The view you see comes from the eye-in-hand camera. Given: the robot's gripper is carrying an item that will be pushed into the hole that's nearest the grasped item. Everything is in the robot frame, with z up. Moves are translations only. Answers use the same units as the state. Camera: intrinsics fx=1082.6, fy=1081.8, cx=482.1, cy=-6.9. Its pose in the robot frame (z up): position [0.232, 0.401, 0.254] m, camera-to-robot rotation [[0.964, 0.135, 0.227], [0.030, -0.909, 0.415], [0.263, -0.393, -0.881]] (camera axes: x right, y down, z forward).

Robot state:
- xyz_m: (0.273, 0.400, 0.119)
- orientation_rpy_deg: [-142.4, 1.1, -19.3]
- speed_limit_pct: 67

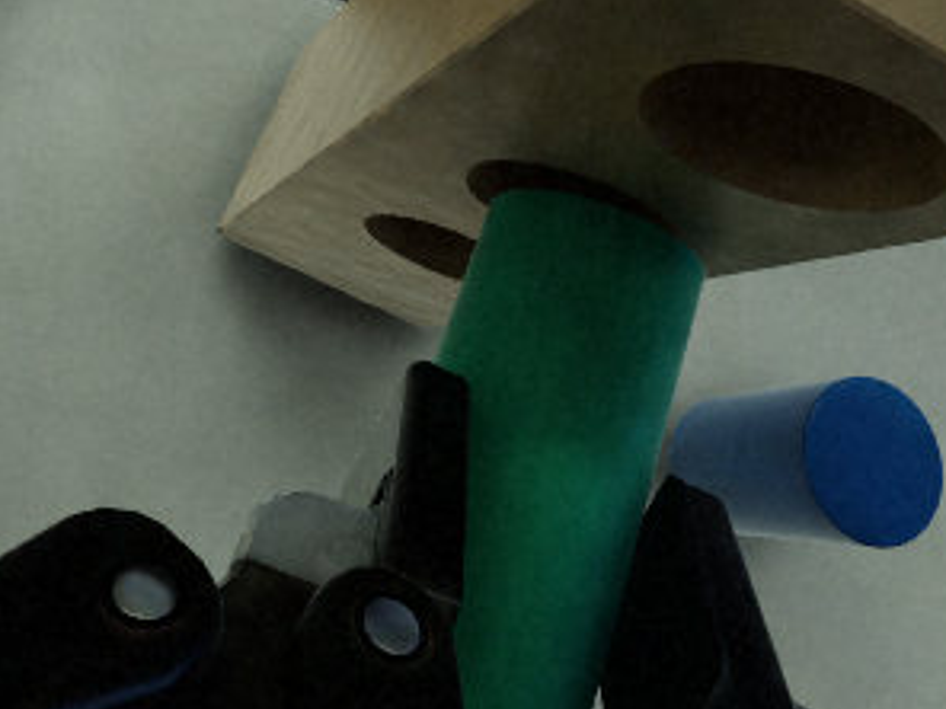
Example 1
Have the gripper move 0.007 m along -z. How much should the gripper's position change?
(0.000, 0.000, -0.007)
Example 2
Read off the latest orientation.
[-142.4, 1.1, -19.3]
